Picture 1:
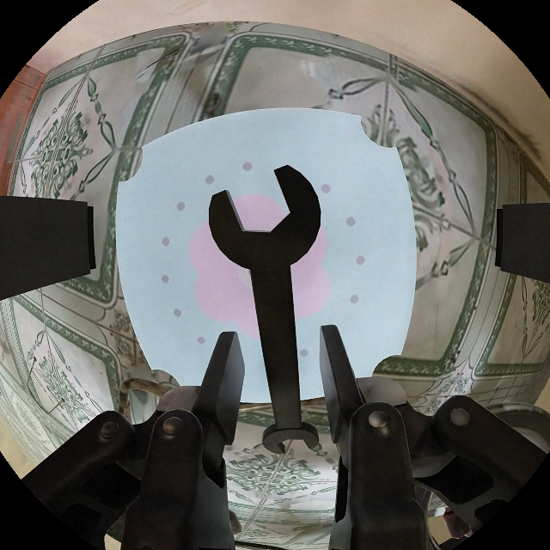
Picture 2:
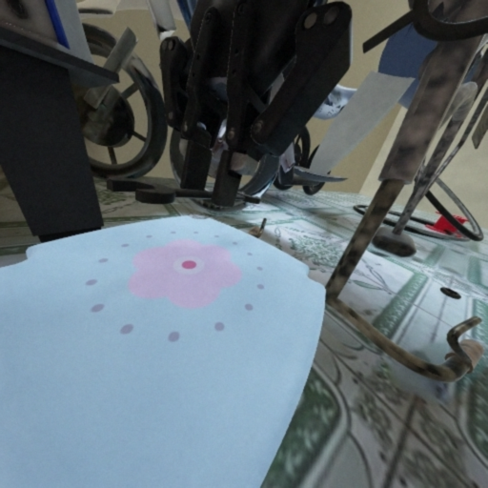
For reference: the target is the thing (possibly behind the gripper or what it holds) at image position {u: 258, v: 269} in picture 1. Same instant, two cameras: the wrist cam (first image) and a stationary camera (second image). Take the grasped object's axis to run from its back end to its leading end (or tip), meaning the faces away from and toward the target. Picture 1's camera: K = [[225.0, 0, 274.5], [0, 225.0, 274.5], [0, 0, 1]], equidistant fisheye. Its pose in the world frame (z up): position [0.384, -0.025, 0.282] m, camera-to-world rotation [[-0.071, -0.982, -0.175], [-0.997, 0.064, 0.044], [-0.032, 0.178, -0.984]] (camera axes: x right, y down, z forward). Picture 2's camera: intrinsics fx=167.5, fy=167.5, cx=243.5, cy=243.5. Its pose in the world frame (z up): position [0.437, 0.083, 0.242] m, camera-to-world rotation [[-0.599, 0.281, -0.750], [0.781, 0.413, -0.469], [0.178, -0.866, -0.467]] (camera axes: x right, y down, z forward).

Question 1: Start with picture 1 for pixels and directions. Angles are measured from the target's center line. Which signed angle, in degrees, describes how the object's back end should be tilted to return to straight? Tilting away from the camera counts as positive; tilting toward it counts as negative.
-6.6°
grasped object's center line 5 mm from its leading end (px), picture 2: (211, 192)
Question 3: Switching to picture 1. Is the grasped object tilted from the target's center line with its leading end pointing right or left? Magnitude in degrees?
left, 1.3 deg
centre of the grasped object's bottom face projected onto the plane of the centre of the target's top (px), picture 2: (206, 247)
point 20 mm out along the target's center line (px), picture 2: (189, 243)
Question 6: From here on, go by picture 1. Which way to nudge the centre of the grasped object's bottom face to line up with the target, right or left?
left
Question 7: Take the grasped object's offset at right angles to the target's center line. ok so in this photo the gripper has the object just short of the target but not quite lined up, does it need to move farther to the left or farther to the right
farther to the left
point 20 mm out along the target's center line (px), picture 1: (253, 275)
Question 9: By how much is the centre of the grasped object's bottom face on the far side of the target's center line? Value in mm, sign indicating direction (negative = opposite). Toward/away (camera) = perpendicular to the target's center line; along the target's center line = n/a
25
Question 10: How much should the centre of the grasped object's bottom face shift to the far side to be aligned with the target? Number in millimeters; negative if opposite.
-25
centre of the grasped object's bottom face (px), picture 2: (210, 198)
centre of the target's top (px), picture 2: (188, 264)
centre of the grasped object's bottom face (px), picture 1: (283, 359)
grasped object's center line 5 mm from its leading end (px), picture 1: (283, 367)
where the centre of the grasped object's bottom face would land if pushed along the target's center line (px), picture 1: (283, 316)
